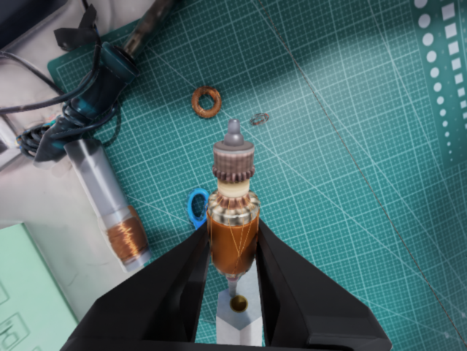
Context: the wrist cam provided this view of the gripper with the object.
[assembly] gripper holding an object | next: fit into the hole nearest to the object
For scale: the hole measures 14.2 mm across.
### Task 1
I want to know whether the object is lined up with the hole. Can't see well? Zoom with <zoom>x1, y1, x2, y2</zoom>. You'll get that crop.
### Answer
<zoom>160, 220, 280, 340</zoom>
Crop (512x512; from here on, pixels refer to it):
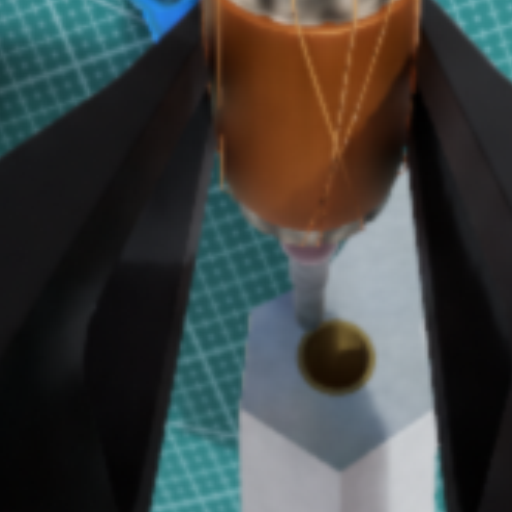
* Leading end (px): (309, 316)
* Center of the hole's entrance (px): (335, 355)
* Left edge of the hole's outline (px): (302, 355)
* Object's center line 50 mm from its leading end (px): (310, 171)
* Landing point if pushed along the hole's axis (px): (309, 344)
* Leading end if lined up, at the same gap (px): (335, 327)
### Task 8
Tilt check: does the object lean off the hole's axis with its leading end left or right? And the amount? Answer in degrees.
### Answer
Left, 1°
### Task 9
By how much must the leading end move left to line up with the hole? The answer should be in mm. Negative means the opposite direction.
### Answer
-5.7
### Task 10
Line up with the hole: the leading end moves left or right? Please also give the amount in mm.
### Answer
Right, 5.7 mm
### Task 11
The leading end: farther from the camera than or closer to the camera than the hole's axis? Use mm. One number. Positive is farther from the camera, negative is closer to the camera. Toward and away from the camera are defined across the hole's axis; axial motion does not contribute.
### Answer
2.5
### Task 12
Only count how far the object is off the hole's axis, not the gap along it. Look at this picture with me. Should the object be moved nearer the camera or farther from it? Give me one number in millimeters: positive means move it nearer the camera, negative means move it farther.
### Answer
+2.5 mm
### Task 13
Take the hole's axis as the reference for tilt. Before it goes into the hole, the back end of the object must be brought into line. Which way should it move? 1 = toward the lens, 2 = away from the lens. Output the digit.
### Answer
2
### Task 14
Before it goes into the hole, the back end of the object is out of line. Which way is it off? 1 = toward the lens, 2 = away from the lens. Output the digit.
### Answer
1
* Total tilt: 21°
